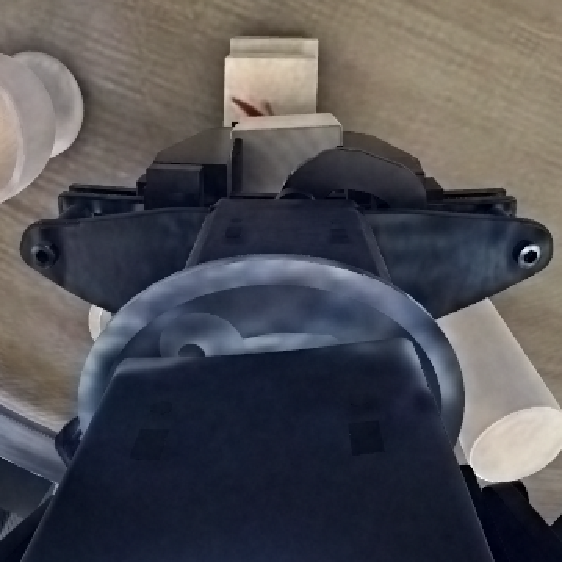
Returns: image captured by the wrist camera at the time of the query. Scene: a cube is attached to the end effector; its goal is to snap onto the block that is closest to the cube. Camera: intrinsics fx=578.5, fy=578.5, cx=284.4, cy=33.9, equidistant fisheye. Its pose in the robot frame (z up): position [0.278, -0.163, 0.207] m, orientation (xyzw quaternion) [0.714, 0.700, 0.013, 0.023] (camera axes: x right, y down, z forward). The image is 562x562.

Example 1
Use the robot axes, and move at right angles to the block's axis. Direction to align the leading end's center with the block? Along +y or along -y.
-y
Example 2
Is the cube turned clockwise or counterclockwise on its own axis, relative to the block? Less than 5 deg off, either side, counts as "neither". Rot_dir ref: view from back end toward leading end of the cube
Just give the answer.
neither
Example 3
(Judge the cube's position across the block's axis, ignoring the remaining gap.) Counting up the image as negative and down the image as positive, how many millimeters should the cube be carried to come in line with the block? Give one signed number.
-2 mm
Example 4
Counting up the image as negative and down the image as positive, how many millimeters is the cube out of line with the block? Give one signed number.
+2 mm
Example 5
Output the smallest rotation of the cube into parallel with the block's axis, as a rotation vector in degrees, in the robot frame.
[0, 5, 0]
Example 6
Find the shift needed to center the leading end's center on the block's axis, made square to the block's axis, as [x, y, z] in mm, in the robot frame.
[-2.4, -5.4, 0.0]
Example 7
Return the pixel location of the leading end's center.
(285, 161)
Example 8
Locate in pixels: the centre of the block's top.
(268, 151)
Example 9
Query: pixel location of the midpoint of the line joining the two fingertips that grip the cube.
(287, 168)
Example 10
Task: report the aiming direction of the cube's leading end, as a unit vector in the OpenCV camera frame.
[0.01, 0.04, 1.00]
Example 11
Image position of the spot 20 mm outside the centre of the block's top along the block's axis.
(265, 169)
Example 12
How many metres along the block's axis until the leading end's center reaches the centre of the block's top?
Can't tell exactly when looking along the axis: roughly 0.000 to 0.012 m. A look from the side would settle it.
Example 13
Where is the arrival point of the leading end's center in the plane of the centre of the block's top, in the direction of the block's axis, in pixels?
(285, 158)
